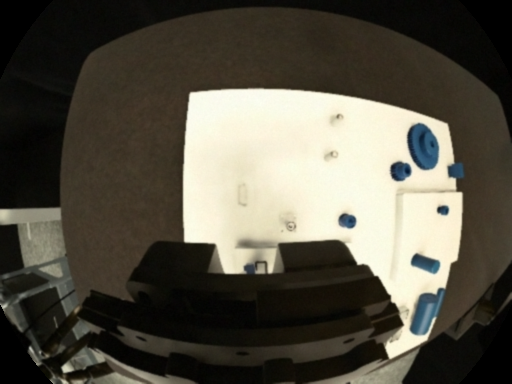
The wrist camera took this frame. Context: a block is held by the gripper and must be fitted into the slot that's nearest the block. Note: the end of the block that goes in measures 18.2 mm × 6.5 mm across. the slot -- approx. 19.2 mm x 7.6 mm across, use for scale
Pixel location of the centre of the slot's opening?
(261, 272)

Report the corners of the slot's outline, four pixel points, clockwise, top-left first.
(257, 263), (265, 263), (265, 281), (257, 281)

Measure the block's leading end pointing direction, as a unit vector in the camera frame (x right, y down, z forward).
[-0.03, 0.09, 1.00]

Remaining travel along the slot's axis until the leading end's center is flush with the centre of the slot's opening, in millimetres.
Hard to tell at this size: about 1 to 20 mm. A closer look would help.

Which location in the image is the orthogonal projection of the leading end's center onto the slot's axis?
(261, 274)

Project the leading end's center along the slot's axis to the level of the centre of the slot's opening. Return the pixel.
(251, 270)

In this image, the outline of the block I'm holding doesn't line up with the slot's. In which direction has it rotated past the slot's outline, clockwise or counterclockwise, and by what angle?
Counterclockwise, 9°.

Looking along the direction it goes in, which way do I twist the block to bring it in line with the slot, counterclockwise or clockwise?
Twist it 9° clockwise.

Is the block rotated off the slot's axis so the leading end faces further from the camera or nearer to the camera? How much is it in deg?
Hard to tell from this view: somewhere between 10° nearer and 23° further. I'd look again from closer, or from another side.

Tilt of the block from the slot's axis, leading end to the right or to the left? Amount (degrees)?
Hard to tell from this view: somewhere between 28° left and 5° right. A closer look or another angle would help.

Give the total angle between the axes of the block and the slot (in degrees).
4°
